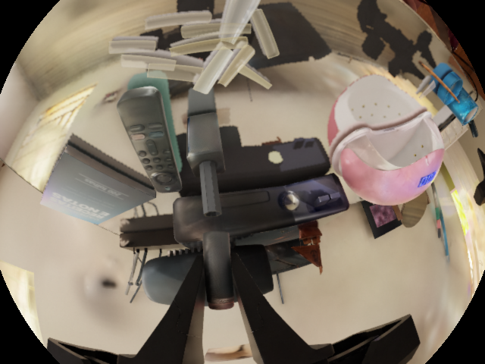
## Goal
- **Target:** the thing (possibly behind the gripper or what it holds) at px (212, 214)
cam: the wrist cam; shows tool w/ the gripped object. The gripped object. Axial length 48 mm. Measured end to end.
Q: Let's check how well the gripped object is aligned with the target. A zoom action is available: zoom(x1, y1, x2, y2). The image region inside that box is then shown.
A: zoom(160, 180, 290, 310)
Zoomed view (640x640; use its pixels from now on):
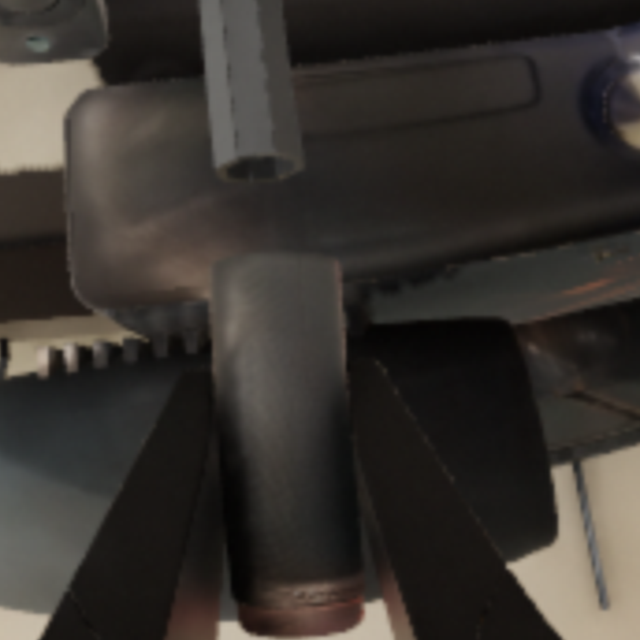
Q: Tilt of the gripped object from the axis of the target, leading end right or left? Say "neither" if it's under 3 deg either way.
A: right
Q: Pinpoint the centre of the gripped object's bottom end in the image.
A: (273, 266)
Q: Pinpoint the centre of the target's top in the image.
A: (260, 168)
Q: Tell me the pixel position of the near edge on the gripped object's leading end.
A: (271, 251)
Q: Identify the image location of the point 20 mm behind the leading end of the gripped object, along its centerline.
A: (283, 419)
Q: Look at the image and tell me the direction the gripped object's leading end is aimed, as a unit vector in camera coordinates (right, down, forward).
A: [-0.10, -0.87, 0.48]
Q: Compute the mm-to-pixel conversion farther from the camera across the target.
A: 2.3
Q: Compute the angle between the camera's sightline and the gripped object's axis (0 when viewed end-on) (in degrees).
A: 77
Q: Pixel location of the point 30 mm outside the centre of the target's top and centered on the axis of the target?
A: (292, 385)
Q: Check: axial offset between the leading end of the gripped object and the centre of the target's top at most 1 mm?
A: no
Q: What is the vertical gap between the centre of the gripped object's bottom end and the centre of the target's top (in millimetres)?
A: 14
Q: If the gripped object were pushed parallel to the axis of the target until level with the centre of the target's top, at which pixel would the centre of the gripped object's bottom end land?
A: (259, 164)
